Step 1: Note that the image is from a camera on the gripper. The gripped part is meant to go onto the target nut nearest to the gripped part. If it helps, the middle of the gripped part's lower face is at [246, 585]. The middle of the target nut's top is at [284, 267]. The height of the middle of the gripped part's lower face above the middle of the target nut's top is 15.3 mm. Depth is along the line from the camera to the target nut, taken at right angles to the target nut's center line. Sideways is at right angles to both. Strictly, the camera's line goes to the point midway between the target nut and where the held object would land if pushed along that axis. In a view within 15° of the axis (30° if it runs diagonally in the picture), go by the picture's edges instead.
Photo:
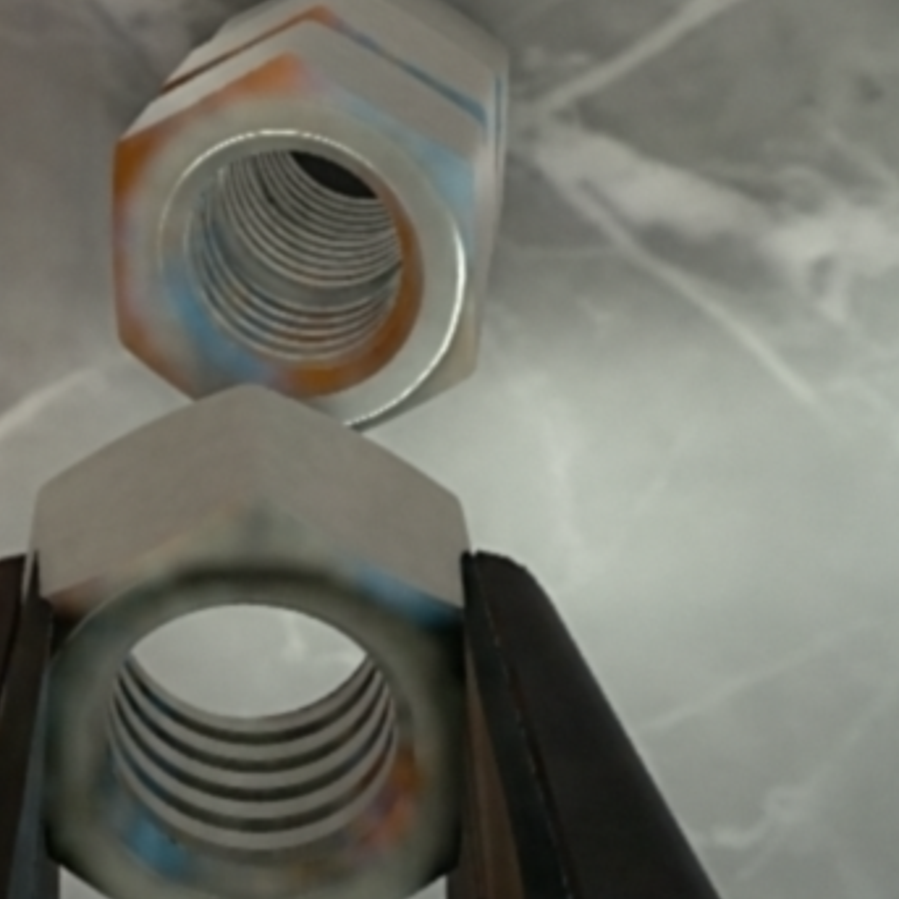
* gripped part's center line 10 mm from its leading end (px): [249, 717]
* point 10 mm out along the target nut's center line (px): [254, 330]
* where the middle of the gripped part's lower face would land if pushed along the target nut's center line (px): [293, 456]
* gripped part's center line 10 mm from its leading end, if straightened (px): [207, 693]
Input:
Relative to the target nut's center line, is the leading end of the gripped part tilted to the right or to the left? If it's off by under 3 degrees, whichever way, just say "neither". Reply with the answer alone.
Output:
left
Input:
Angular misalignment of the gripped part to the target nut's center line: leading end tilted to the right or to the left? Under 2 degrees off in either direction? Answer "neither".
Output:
left
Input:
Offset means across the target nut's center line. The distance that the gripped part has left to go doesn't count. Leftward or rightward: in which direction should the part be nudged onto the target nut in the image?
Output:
Leftward
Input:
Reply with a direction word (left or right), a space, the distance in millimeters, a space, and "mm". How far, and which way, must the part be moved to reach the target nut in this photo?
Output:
left 5 mm
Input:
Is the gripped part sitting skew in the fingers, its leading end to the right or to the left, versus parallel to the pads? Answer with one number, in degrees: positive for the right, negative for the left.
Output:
0
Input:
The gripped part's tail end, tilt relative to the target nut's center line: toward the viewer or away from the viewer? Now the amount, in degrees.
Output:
away, 2 degrees
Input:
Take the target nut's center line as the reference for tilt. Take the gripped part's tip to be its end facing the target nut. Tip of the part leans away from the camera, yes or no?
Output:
No
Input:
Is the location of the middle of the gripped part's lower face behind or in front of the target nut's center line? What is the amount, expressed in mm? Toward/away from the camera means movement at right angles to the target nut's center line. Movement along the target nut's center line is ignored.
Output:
behind, 11 mm
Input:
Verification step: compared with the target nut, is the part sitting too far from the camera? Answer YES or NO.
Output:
YES
